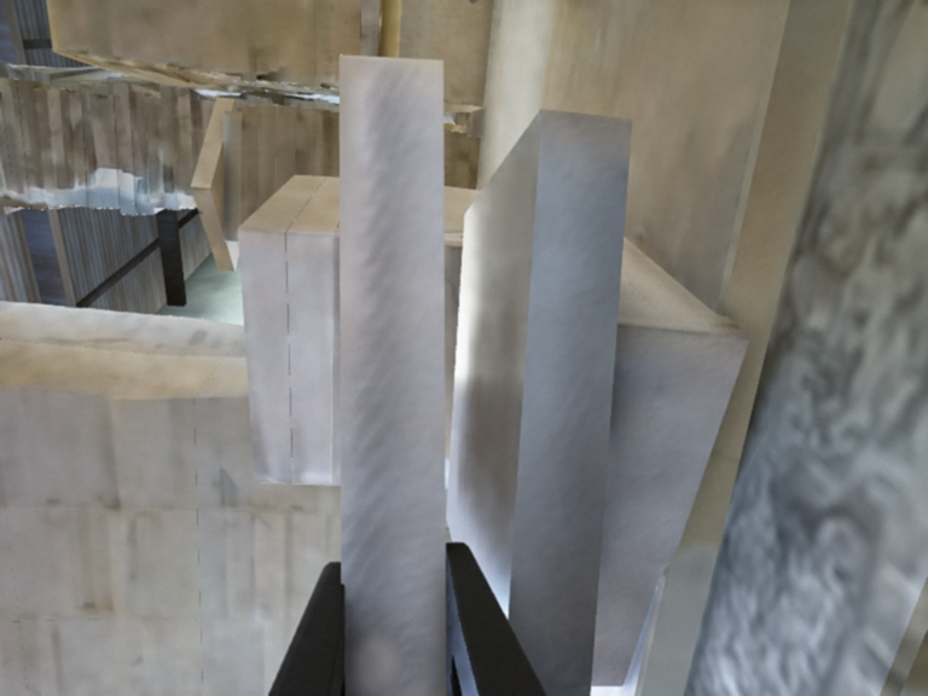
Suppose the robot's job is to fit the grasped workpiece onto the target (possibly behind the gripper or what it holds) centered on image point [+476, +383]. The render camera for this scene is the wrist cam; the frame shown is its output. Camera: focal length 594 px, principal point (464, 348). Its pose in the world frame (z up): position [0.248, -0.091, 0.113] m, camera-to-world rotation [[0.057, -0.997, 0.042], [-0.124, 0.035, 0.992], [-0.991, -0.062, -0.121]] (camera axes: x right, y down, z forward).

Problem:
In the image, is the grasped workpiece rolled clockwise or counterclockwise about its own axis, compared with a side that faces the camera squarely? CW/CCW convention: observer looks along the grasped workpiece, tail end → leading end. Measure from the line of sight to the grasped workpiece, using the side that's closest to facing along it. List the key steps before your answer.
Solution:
Across its leading end, its midline runs from (422, 155) to (423, 601)
Square to the camera, that would run from (421, 159) to (424, 606)
So it's rolled about 3° clockwise
=> clockwise

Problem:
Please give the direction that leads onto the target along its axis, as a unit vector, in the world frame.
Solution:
[0.00, 0.00, -1.00]

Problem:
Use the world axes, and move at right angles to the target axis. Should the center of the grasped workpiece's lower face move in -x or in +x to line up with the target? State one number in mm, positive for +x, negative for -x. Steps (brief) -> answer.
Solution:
Move down in the image ≈ 0.4 mm, along [-1.00, -0.01, 0.00]
Move away from the camera ≈ 8.7 mm, along [-0.01, 1.00, 0.00]
x: 0.4 × -1.0 + 8.7 × -0.01 = -0.5 mm
=> -0.5

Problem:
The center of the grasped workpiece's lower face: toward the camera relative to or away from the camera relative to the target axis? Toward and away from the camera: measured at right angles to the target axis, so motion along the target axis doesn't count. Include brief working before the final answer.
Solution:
Leading end at (423, 378), target at (476, 383)
Gap along the axis ≈ 13.5 mm
Pushed straight on, it lands at (481, 382)
Its miss has a component of 5.5 px toward the camera
Scale that way ≈ 0.63 px/mm
Offset = 5.5 / 0.63 = 8.7 mm
=> toward

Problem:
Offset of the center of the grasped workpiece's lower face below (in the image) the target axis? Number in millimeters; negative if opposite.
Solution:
-0.4

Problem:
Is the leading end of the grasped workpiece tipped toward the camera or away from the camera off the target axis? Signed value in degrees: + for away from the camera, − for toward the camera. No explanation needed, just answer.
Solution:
0

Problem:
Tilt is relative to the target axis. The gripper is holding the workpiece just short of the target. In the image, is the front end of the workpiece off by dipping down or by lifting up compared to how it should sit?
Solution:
up

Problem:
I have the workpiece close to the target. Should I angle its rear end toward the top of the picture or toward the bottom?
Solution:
Top

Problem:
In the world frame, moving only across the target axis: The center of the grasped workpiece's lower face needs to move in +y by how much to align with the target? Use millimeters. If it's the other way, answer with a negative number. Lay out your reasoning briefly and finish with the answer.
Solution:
Move down in the image ≈ 0.4 mm, along [-1.00, -0.01, 0.00]
Move away from the camera ≈ 8.7 mm, along [-0.01, 1.00, 0.00]
y: 0.4 × -0.01 + 8.7 × 1.0 = 8.7 mm
=> 8.7

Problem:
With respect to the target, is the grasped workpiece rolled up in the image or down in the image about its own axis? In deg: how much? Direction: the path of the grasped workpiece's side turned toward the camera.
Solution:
up, 2 deg

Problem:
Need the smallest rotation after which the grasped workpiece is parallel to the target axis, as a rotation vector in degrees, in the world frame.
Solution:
[0, 4, 0]
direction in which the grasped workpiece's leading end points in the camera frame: [0.99, 0.00, 0.13]
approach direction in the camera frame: [0.99, 0.06, 0.12]
